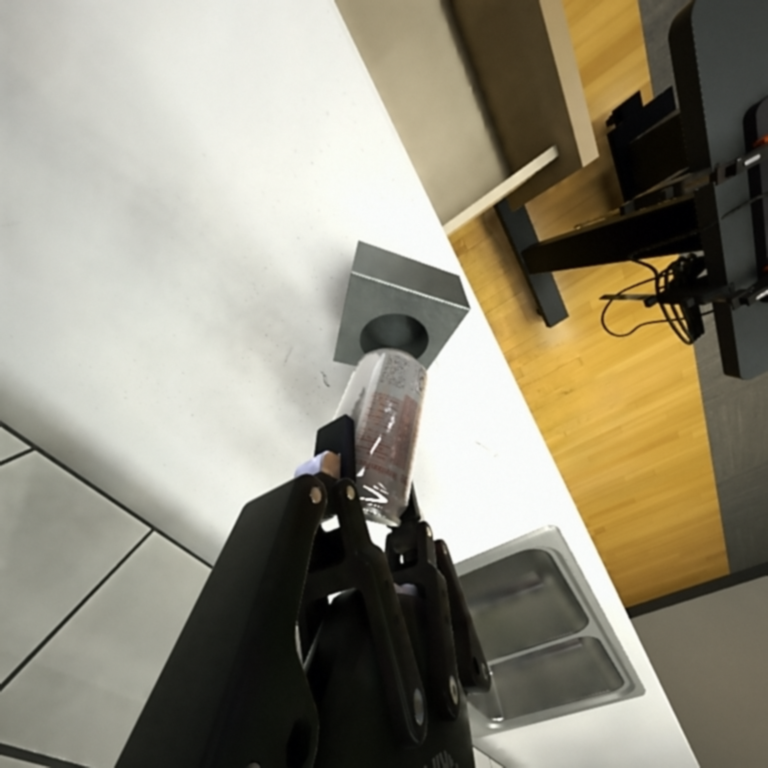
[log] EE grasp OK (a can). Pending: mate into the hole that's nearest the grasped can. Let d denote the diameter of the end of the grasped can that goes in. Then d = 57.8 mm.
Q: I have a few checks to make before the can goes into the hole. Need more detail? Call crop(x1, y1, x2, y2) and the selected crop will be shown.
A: crop(270, 270, 530, 530)
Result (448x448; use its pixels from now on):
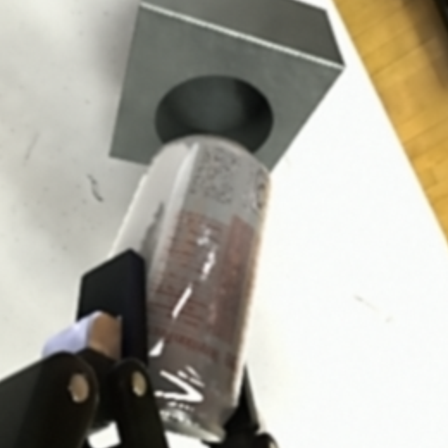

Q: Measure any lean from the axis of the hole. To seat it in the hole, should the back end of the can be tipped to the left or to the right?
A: right

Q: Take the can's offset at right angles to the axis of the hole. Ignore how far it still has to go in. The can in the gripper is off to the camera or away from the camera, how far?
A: Away from the camera, 4.7 mm.

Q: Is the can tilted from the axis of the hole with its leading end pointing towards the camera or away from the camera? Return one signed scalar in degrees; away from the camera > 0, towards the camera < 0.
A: -1

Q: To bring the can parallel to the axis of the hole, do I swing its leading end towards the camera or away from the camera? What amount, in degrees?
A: away, 1°

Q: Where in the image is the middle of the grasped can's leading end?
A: (214, 170)

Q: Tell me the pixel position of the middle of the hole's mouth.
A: (213, 125)

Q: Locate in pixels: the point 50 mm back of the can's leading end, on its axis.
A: (186, 264)

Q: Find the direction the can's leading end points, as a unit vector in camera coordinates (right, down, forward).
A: [0.25, -0.79, 0.57]

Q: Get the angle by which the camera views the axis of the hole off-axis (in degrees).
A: 42°

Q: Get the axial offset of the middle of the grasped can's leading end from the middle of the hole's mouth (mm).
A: 25.4 mm

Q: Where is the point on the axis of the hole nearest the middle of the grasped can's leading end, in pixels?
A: (213, 163)

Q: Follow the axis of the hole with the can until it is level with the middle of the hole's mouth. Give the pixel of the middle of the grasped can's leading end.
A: (214, 132)
